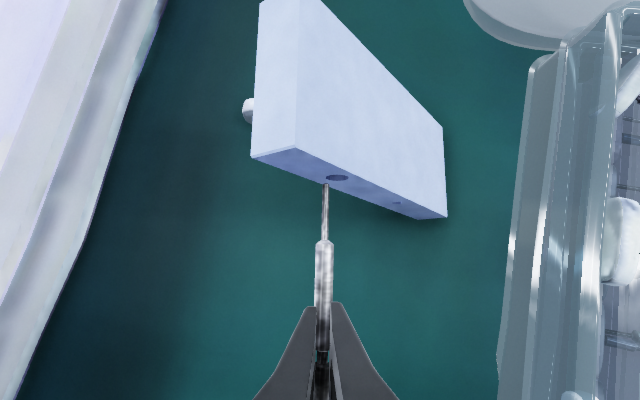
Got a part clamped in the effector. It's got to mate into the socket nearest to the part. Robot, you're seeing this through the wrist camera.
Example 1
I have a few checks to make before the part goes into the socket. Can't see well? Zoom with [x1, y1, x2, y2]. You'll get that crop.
[230, 120, 390, 280]
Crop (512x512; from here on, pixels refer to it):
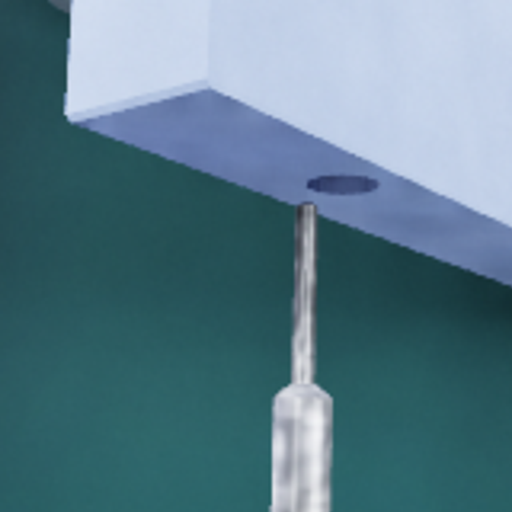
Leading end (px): (307, 203)
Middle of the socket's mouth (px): (343, 185)
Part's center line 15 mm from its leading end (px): (303, 355)
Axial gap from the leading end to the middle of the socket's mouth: 3.2 mm
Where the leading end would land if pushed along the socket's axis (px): (307, 172)
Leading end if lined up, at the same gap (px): (342, 215)
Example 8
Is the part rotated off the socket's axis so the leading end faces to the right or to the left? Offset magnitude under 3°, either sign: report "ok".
ok
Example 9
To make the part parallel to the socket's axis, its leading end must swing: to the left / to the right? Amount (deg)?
1° left
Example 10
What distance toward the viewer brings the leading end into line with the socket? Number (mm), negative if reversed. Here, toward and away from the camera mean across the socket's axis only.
-4.6
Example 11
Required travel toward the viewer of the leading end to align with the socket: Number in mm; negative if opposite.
-4.6
